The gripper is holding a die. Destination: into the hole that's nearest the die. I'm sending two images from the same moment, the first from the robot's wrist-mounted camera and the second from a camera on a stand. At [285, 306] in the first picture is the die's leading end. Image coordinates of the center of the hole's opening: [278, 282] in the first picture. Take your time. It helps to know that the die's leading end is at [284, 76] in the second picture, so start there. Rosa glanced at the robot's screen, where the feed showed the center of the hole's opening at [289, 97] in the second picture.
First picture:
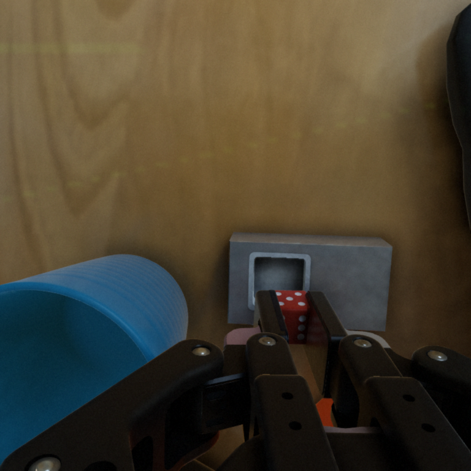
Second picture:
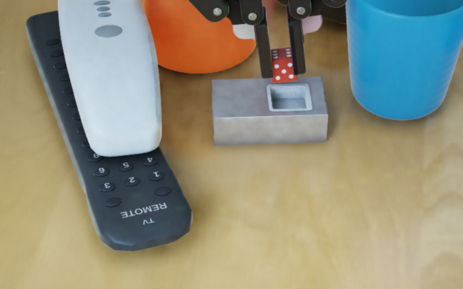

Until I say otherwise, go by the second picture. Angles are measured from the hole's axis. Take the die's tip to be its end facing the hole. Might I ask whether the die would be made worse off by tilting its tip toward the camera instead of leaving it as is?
Yes
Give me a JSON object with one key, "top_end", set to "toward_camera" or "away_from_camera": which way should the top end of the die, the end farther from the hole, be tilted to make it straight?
{"top_end": "toward_camera"}
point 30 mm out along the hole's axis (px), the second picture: [291, 56]
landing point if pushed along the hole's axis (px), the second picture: [283, 90]
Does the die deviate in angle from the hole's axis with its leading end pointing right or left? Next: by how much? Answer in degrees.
right, 7 degrees
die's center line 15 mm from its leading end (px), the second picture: [281, 54]
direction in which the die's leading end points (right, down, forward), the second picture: [0.12, 0.84, 0.52]
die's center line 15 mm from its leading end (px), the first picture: [291, 327]
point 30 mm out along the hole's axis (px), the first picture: [280, 307]
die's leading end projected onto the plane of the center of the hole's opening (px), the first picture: [284, 298]
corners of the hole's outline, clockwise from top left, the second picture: [269, 86], [305, 85], [309, 108], [272, 109]
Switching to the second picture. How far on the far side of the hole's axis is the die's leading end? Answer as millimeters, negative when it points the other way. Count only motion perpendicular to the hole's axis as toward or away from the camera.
6.4
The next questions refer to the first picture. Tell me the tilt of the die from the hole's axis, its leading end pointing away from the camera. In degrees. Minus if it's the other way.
-10
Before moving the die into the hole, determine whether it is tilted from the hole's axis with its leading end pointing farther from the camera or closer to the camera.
closer
